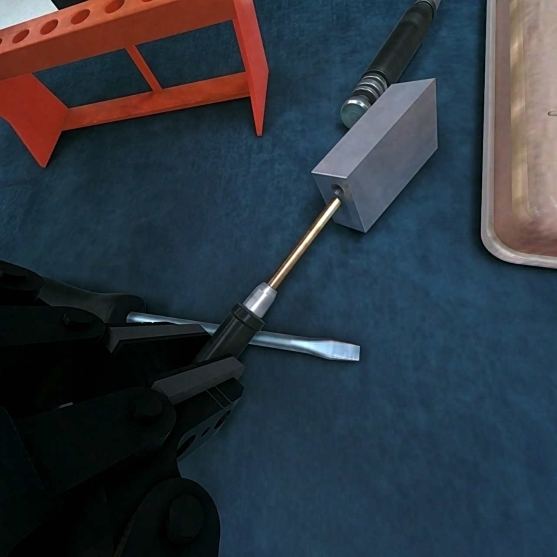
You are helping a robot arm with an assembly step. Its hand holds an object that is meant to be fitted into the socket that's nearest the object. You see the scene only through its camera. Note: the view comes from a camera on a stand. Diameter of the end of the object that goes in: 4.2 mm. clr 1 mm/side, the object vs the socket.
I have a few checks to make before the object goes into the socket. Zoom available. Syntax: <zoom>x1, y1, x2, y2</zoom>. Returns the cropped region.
<zoom>280, 160, 380, 260</zoom>
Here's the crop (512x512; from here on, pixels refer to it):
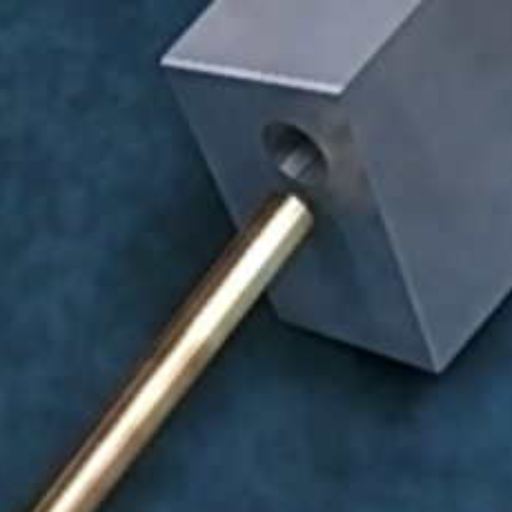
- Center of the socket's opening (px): (295, 154)
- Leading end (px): (297, 200)
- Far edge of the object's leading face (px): (288, 210)
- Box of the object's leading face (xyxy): [274, 180, 320, 220]
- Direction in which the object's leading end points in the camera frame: [0.61, -0.79, 0.09]
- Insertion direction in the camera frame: [0.66, -0.75, 0.11]
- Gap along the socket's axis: 1 mm
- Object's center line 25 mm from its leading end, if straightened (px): (90, 435)

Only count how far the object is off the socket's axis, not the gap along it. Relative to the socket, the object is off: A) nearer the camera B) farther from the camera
B

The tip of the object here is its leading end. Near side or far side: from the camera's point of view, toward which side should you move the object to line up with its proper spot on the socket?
Near side

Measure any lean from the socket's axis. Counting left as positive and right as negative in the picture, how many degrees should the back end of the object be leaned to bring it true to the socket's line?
4°

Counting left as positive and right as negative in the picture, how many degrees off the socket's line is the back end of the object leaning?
-4°

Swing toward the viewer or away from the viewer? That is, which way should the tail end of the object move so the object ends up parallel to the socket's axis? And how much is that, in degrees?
Toward, 1°
